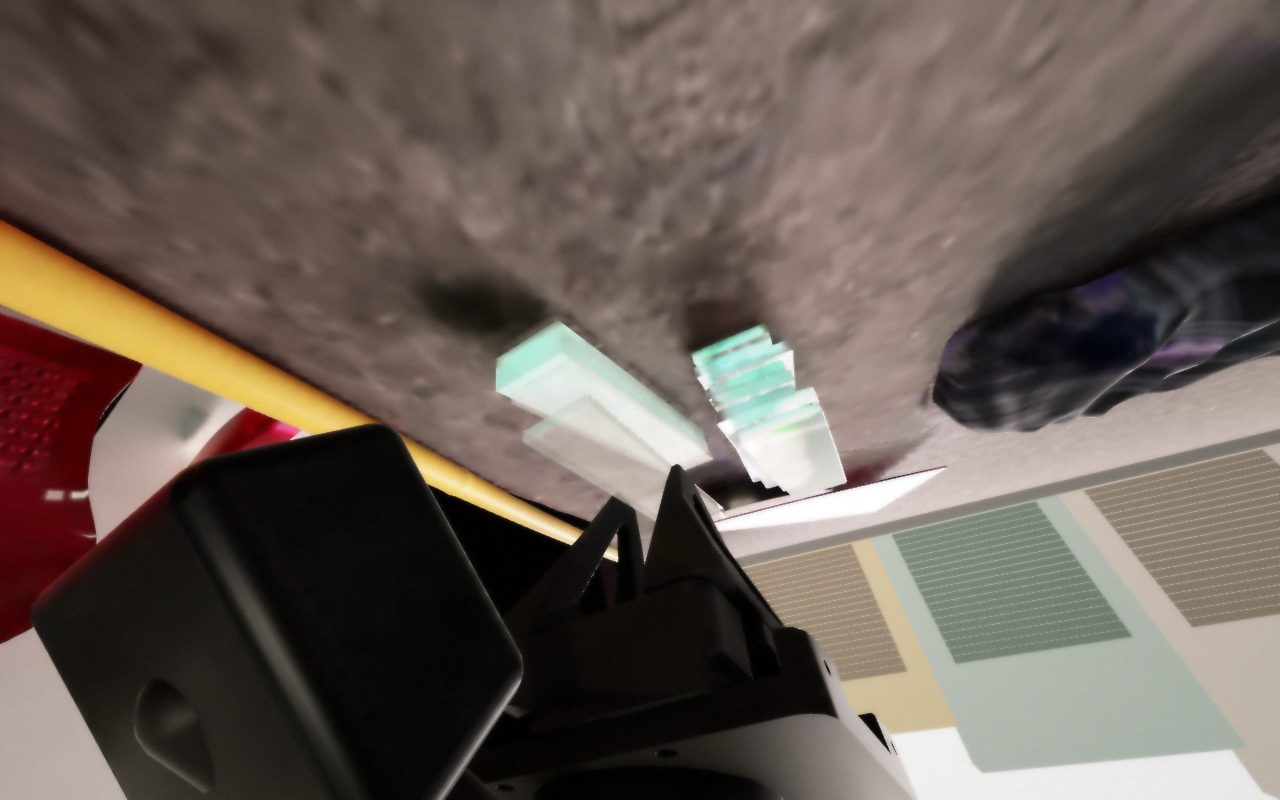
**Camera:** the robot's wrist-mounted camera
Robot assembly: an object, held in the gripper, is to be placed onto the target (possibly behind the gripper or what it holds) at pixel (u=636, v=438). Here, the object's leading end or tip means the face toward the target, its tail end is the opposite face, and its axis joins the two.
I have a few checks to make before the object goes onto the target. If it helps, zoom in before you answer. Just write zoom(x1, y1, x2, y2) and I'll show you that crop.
zoom(440, 230, 770, 560)
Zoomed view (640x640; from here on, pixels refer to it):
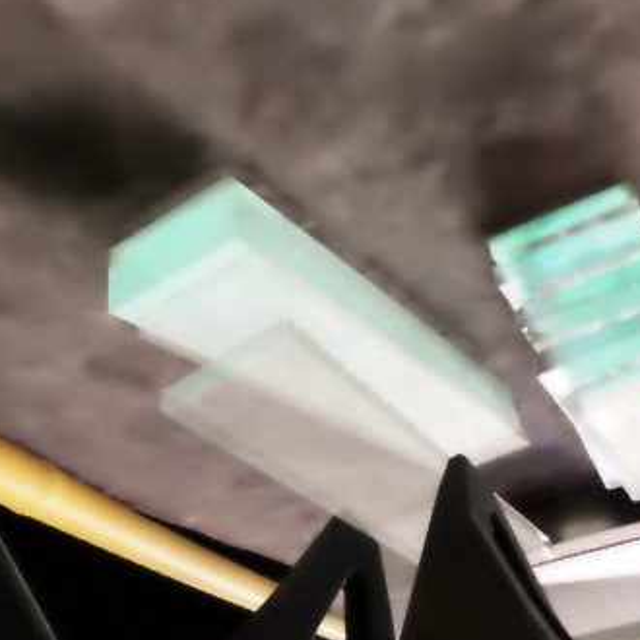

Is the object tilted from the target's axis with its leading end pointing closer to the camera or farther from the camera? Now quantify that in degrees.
12° farther

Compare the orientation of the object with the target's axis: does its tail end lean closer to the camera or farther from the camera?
closer

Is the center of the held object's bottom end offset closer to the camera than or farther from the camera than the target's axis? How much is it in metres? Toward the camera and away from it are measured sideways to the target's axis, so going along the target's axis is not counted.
0.009 m farther

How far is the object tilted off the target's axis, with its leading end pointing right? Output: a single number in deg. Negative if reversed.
0

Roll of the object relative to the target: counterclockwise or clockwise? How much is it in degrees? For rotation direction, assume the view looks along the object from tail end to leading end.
1° clockwise

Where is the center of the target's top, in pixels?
(380, 404)

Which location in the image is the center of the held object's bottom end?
(395, 480)

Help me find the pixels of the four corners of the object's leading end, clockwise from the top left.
(160, 390), (285, 315), (551, 539), (460, 577)

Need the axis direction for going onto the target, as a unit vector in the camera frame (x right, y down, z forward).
[-0.17, -0.84, 0.51]

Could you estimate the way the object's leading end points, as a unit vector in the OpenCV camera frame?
[-0.15, -0.72, 0.68]

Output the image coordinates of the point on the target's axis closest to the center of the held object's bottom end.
(392, 467)

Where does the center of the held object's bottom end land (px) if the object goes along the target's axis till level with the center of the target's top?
(384, 419)
